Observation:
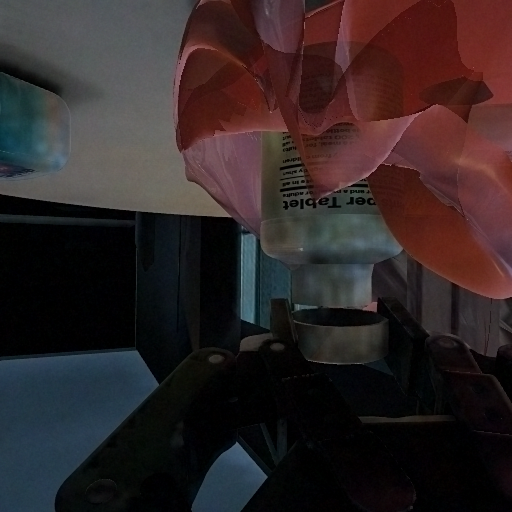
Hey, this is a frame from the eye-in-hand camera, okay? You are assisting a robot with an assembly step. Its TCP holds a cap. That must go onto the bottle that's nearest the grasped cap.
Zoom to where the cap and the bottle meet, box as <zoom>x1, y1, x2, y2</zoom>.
<zoom>260, 230, 440, 410</zoom>
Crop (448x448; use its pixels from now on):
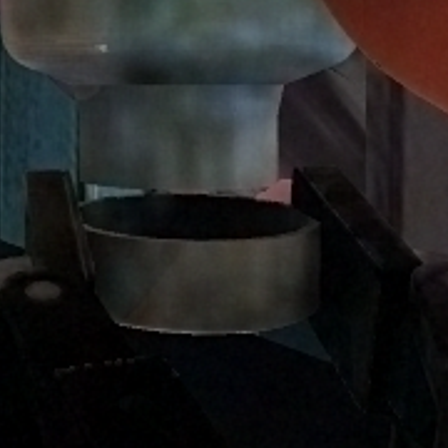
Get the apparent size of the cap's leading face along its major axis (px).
258
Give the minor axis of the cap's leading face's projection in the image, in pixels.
50
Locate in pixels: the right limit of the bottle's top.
(278, 182)
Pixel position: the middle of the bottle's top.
(177, 180)
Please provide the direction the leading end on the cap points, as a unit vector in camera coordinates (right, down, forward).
[-0.01, -1.00, -0.05]
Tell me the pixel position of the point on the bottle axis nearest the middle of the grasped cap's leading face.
(177, 212)
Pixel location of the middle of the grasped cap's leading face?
(188, 214)
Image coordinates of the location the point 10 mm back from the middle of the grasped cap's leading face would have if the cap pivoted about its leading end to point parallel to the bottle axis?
(188, 279)
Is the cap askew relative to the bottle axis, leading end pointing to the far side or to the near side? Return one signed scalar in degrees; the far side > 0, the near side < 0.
-4
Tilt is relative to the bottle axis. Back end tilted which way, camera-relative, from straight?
Away from the camera.
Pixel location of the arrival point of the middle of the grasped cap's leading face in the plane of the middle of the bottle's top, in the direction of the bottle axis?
(188, 182)
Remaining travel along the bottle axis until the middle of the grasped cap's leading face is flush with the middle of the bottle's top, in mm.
5.0 mm
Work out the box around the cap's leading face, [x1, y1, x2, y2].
[62, 192, 320, 243]
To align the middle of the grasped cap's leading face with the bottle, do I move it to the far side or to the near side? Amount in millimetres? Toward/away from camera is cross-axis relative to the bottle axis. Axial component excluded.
Unclear from this view: somewhere between 3.0 mm to the near side and 14.0 mm to the far side. A closer look or another angle would help.
